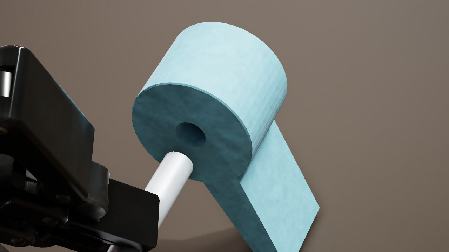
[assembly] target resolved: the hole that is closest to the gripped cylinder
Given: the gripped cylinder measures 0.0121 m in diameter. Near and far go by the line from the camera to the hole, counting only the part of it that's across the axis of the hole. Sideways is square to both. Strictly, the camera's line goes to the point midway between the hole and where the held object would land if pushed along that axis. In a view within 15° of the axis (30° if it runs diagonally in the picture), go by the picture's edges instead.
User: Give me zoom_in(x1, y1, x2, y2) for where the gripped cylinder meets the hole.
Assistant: zoom_in(130, 100, 240, 210)
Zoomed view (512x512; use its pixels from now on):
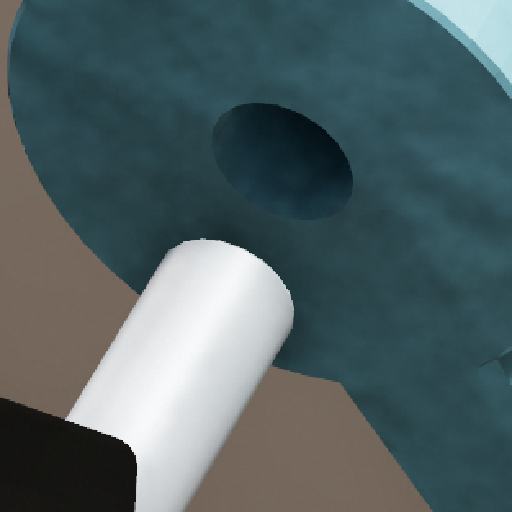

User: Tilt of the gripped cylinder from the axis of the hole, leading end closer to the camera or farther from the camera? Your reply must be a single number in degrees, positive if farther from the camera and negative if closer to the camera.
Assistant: -0.3

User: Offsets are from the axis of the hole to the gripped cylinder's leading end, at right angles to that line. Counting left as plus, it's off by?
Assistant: -1.8 mm

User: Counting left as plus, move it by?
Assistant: 1.8 mm

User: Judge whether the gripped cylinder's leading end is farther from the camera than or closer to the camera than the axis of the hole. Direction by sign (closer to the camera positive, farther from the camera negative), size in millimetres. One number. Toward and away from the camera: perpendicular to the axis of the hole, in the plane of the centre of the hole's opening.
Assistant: -2.9

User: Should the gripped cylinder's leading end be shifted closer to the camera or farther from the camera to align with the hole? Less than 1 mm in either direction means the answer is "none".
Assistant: closer

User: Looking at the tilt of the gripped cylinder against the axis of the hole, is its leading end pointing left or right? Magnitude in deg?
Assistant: 0.4° left

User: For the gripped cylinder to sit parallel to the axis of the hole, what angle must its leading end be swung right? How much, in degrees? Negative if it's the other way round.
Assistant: 0.4

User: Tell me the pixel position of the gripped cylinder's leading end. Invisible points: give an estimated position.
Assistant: (228, 291)

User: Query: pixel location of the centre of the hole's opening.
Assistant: (282, 162)

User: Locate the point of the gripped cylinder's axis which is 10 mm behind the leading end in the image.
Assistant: (180, 372)

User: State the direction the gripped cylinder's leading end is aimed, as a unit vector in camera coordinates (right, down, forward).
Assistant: [0.37, -0.65, 0.67]

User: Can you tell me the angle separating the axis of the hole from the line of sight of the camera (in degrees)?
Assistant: 48.8

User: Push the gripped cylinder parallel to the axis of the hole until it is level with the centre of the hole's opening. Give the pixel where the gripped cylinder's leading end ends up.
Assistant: (288, 192)

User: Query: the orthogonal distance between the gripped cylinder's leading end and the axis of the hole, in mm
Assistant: 3.4
